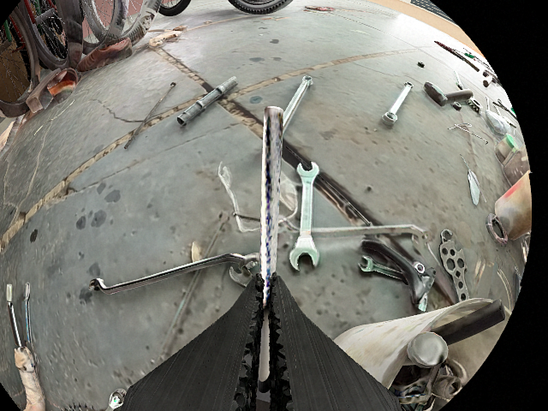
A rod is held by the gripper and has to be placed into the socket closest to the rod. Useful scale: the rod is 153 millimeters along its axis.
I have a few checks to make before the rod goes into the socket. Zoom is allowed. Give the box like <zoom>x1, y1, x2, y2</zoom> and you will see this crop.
<zoom>220, 300, 330, 410</zoom>
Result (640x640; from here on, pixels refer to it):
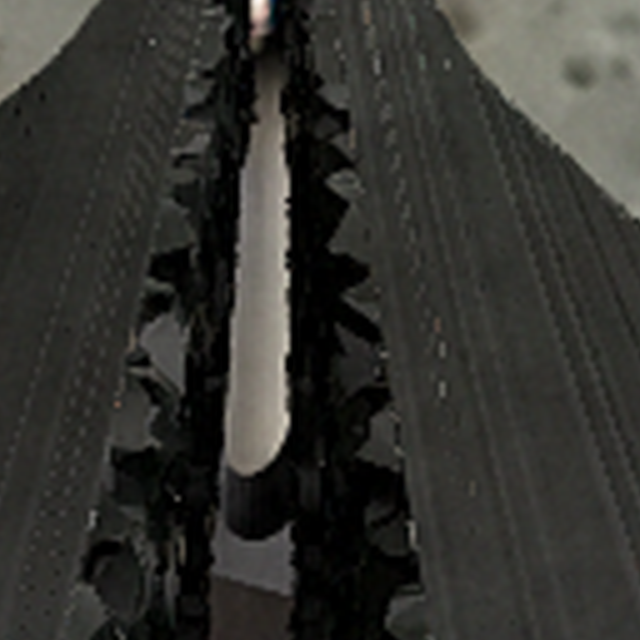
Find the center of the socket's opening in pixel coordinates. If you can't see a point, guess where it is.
(263, 486)
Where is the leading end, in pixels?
(257, 433)
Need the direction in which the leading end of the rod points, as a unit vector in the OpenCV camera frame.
[-0.04, 0.96, 0.29]
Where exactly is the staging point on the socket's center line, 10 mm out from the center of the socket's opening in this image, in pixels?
(264, 452)
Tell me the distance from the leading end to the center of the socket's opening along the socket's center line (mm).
21.0 mm
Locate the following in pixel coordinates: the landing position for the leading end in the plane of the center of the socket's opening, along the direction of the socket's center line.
(256, 507)
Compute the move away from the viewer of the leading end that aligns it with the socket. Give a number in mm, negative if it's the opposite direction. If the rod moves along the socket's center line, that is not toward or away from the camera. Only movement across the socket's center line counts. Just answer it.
3.3
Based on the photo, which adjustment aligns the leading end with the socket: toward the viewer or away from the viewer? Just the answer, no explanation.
Away
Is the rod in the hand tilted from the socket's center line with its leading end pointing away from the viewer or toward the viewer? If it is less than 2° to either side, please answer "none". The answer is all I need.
none
